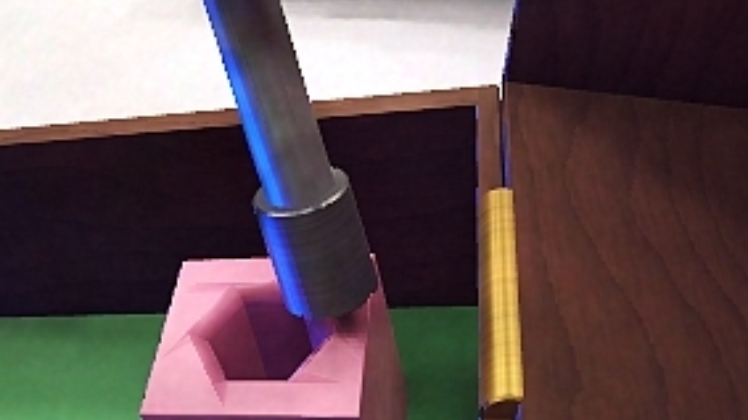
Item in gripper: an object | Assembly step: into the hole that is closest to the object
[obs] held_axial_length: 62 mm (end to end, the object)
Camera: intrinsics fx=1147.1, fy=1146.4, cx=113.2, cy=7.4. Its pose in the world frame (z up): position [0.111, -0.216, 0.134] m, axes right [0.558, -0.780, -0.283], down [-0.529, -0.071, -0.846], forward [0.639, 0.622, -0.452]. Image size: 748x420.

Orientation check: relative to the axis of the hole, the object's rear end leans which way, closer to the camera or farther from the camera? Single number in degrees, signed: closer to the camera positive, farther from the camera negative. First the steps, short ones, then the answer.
If it were straight, the object would be seen about 47° from end-on
It's seen about 59° from end-on
Its rear end leans 59 - 47 = 12° farther from the camera, so its lower end points closer to the camera
Answer: -12
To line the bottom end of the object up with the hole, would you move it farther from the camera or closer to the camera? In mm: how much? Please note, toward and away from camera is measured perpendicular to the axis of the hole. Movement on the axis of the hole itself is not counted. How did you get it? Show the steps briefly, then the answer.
Lower end at (331, 292), hole at (260, 329)
Gap along the axis ≈ 4.9 mm
Pushed straight in, it lands at (339, 322)
Its miss has a component of 13.0 px closer to the camera
Scale that way ≈ 6.01 px/mm
Offset = 13.0 / 6.01 = 2.2 mm
Answer: farther, 2.2 mm
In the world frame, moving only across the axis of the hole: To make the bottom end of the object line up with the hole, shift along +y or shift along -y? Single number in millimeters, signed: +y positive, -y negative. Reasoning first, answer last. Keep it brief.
Move right ≈ -9.5 mm, along [0.63, -0.77, 0.00]
Move farther from the camera ≈ 2.2 mm, along [0.77, 0.63, 0.00]
y: -9.5 × -0.77 + 2.2 × 0.63 = 8.7 mm
Answer: +8.7
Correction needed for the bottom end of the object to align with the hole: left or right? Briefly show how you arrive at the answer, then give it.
Lower end at (331, 292), hole at (260, 329)
Gap along the axis ≈ 4.9 mm
Pushed straight in, it lands at (339, 322)
Its miss has a component of 78.0 px right
Scale that way ≈ 8.25 px/mm
Offset = 78.0 / 8.25 = 9.5 mm
Answer: left
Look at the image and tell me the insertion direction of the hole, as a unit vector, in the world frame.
[0.00, 0.00, -1.00]
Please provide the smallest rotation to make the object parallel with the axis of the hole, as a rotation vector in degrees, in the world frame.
[9, -9, 0]
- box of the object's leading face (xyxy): [284, 265, 379, 320]
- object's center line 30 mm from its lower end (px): (260, 63)
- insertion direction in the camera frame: [0.28, 0.85, 0.45]
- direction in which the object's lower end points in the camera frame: [0.31, 0.92, 0.25]
